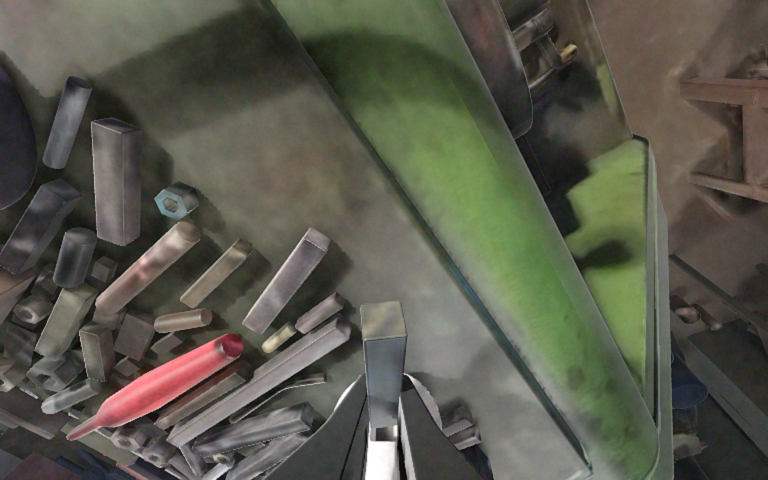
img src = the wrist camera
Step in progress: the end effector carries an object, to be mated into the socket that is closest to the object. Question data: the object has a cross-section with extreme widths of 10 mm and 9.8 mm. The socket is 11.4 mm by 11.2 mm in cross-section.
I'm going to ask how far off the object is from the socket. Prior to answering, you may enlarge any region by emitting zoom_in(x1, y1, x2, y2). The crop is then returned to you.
zoom_in(330, 360, 440, 470)
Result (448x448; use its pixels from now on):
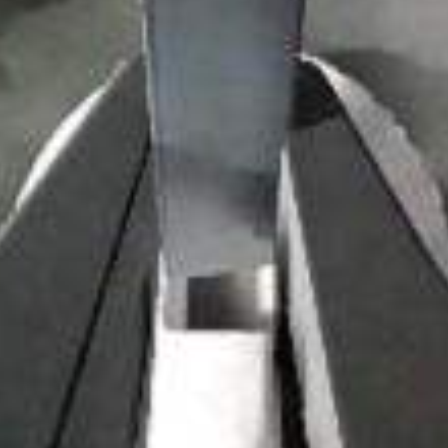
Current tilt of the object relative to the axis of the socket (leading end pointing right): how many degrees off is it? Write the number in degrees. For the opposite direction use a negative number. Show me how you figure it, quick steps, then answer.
Leading end at (215,212)
30 mm back along its center line: (215,61)
If it were straight, that would be at (169,66)
The difference has a component of 45.2 px right
At about 14.32 px/mm, that's 45.2 / 14.32 = 3.2 mm
Its tail end leans asin(3.2 / 30) = 6° that way, so its leading end points left
Answer: -6
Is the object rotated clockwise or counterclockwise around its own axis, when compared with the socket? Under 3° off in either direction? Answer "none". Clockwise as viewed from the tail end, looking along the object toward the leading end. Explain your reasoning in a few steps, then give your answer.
Across its leading end, its midline runs from (158,220) to (271,205)
Matched to the socket, that would run from (158,210) to (272,214)
So it's rolled about 9° counterclockwise
Answer: Counterclockwise
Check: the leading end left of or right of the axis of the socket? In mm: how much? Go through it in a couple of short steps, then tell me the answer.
Leading end at (215,212), socket at (224,263)
Gap along the axis ≈ 15.5 mm
Pushed straight in, it lands at (233,268)
Its miss has a component of 7.0 px right
Scale that way ≈ 10.75 px/mm
Offset = 7.0 / 10.75 = 0.7 mm
Answer: 0.7 mm right
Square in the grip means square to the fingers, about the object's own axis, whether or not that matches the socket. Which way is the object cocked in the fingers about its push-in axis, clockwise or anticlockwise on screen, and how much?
anticlockwise, 9°
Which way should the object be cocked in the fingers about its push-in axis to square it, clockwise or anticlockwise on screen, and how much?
clockwise, 9°
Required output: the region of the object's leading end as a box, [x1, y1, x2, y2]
[153, 145, 280, 284]
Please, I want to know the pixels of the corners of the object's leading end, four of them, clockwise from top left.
(153,159), (263,145), (280,268), (164,284)
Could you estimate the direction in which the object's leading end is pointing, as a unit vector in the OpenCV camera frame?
[0.00, 0.72, 0.69]
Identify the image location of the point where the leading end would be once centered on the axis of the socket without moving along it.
(205,207)
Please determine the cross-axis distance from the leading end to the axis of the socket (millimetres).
1.0
